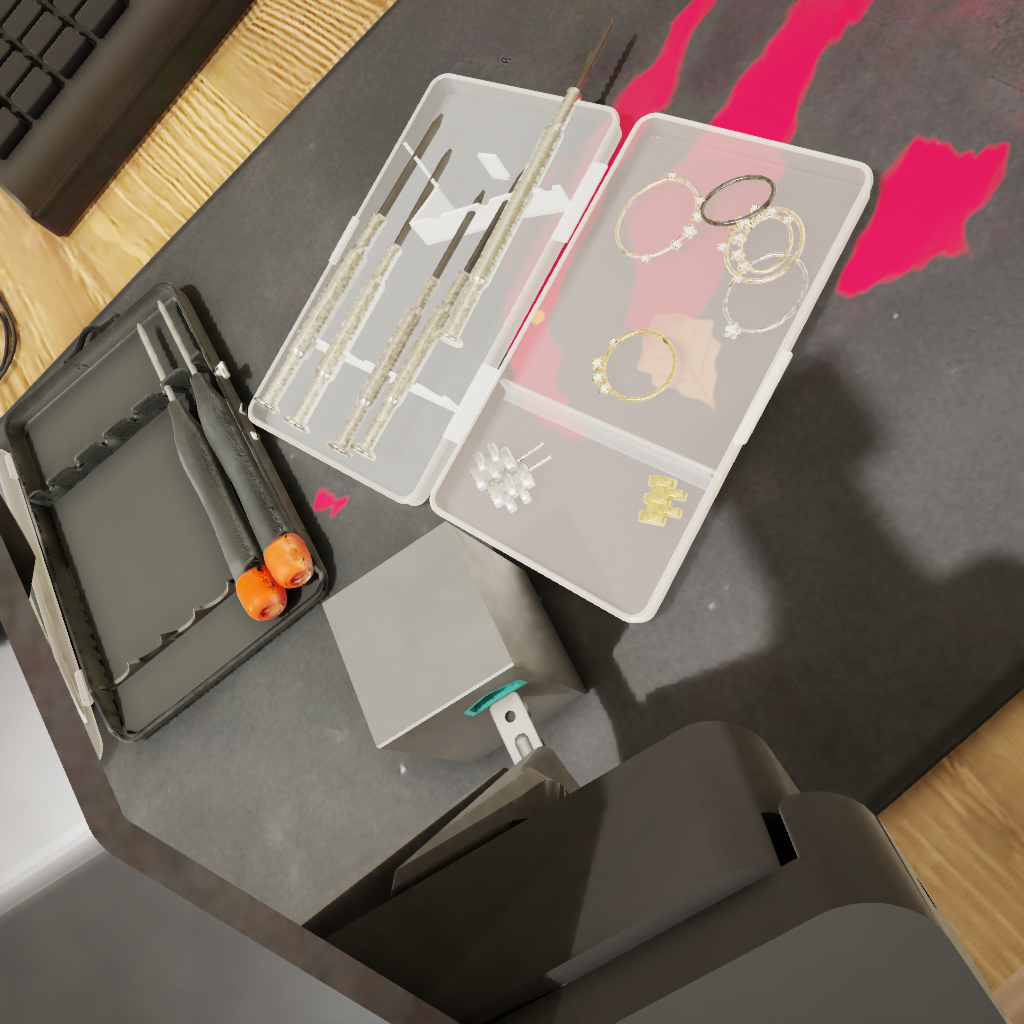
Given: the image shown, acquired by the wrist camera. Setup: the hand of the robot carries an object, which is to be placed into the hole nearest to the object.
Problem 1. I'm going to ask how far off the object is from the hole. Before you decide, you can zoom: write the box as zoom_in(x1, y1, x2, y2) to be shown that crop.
zoom_in(450, 650, 570, 770)
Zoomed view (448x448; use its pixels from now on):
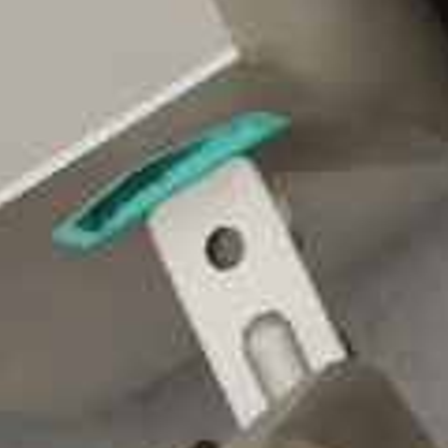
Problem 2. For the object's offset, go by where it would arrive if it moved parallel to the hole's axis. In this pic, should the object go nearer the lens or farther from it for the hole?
Farther
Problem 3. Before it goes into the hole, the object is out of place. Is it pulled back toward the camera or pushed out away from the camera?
Pulled back
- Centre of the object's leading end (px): [196, 177]
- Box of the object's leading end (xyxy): [137, 141, 255, 212]
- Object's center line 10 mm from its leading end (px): [278, 351]
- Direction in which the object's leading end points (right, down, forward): [-0.42, -0.78, 0.46]
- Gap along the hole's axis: 1.4 mm
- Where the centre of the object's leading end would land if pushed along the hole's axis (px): [185, 153]
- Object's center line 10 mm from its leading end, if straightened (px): [276, 352]
